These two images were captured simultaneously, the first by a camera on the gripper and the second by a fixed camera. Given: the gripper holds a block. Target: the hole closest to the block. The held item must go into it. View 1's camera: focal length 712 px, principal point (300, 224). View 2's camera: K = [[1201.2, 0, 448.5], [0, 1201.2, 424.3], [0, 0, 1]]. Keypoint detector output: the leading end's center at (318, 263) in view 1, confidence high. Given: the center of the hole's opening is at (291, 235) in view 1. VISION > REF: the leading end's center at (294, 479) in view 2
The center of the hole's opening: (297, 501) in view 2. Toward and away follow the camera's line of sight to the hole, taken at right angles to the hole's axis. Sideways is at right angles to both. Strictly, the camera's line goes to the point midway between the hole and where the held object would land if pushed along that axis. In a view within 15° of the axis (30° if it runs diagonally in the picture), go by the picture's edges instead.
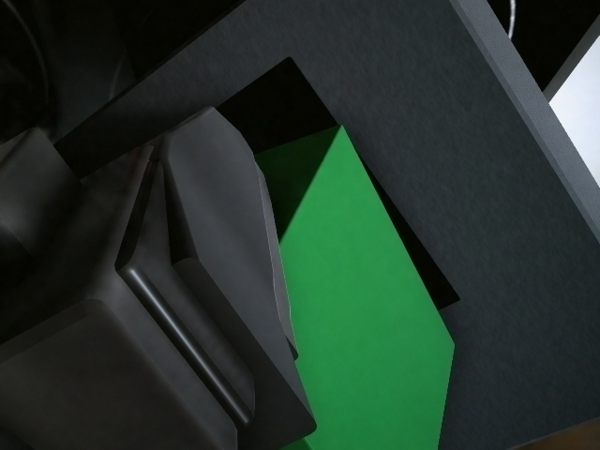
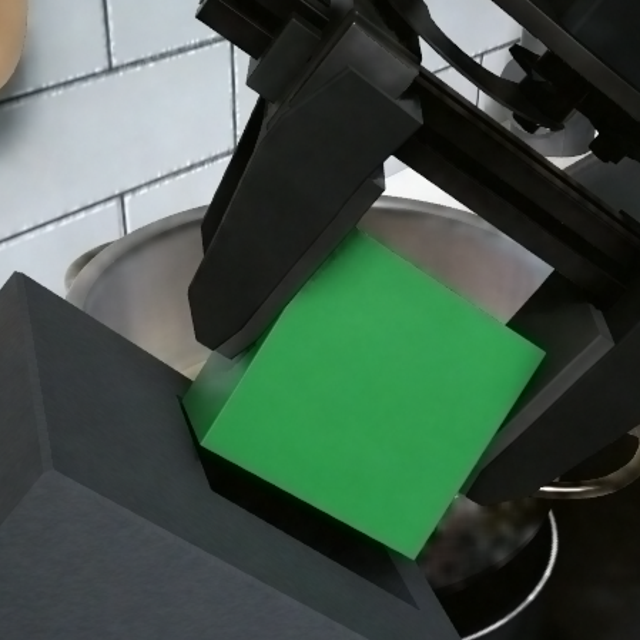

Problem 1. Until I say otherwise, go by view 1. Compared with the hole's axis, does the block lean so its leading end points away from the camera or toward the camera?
toward

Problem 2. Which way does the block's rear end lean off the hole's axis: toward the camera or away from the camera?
away

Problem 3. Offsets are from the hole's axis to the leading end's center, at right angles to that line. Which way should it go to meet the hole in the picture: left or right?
Left

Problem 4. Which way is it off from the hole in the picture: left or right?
Right

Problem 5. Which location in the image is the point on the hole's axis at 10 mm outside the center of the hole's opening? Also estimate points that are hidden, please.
(274, 269)

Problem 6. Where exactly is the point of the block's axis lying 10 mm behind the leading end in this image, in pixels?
(298, 310)

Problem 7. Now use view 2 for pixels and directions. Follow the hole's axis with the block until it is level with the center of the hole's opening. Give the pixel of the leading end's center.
(279, 497)

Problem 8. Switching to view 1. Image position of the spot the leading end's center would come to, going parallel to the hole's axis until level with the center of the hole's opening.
(323, 251)

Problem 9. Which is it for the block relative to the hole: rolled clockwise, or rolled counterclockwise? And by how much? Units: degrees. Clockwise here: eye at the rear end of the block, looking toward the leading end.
clockwise, 10°

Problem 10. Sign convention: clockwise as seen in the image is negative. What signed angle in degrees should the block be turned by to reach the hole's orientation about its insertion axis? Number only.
10

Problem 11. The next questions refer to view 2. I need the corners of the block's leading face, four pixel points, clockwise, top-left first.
(181, 401), (372, 506), (414, 561), (199, 445)

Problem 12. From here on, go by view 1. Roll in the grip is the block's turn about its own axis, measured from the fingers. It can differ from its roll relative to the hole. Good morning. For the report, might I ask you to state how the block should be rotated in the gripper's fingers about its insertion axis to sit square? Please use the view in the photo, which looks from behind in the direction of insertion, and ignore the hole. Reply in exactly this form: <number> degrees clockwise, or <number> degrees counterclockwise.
2 degrees counterclockwise

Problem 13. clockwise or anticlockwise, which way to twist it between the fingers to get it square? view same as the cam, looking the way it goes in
anticlockwise

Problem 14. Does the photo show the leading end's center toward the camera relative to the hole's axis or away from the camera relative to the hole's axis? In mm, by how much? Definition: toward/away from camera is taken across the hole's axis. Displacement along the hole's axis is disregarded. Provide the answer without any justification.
0 mm

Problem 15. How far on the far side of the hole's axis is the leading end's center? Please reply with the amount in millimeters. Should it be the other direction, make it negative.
0

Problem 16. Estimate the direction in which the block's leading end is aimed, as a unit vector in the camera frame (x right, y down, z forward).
[0.28, -0.57, 0.77]

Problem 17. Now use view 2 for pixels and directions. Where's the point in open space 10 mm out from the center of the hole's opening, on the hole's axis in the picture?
(337, 454)

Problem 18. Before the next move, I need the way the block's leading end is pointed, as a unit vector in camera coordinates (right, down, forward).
[-0.54, 0.84, 0.06]

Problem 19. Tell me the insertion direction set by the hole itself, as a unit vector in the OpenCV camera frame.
[-0.65, 0.75, 0.14]

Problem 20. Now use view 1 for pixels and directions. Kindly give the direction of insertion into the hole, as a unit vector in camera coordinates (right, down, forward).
[0.21, -0.45, 0.87]

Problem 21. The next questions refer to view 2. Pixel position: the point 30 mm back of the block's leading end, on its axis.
(398, 314)

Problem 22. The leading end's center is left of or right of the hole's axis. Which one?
left

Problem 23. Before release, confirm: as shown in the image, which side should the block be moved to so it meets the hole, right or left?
Right
